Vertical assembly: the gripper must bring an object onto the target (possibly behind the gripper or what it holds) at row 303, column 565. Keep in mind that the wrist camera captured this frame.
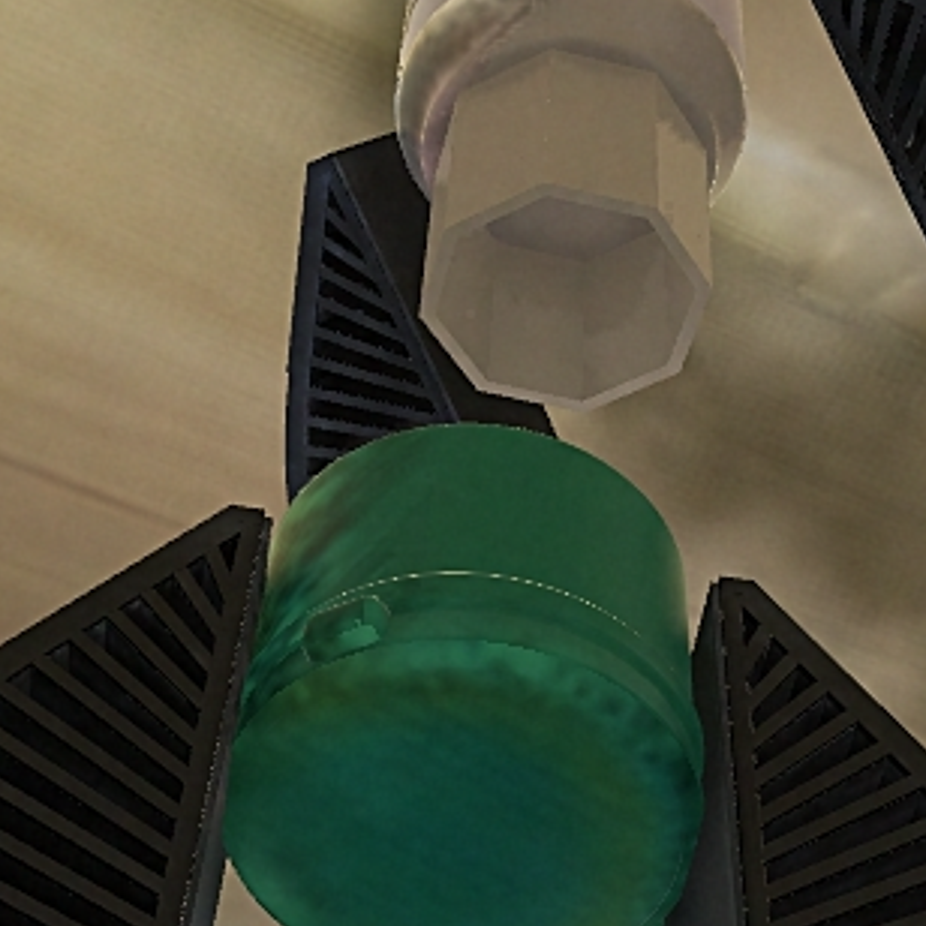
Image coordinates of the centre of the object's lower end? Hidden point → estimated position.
(476, 593)
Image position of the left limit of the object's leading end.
(264, 583)
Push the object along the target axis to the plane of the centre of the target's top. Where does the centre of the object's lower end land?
(500, 248)
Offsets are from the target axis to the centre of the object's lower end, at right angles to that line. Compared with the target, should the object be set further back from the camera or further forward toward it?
Further back
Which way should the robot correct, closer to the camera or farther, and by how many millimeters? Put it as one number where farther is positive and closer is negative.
+6 mm
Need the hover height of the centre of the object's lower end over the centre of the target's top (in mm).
45
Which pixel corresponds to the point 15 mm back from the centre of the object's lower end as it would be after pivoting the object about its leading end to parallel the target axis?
(465, 740)
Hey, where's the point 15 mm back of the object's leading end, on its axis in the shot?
(467, 724)
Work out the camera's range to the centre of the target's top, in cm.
21.3 cm
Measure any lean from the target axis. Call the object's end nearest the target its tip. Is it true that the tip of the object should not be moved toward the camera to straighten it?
No
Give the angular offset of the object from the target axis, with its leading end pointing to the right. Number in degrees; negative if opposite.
0
